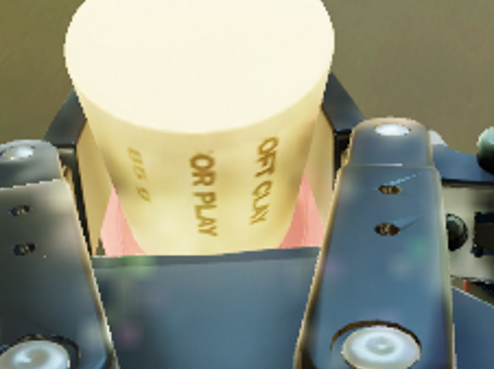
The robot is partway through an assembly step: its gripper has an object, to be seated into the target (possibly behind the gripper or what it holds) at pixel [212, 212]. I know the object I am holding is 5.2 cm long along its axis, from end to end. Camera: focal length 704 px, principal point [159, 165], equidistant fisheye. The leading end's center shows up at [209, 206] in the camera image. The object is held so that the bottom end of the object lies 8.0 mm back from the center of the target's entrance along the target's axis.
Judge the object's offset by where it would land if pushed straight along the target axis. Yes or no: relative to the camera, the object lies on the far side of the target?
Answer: No
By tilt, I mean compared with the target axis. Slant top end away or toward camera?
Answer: toward
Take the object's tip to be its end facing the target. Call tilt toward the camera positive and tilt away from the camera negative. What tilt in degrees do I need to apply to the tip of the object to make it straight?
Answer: -8°
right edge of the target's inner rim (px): [308, 207]
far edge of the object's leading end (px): [206, 142]
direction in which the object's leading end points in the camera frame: [0.09, 0.62, 0.78]
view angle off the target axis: 27 degrees
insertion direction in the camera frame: [0.09, 0.50, 0.86]
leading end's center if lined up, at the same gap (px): [211, 196]
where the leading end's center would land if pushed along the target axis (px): [210, 221]
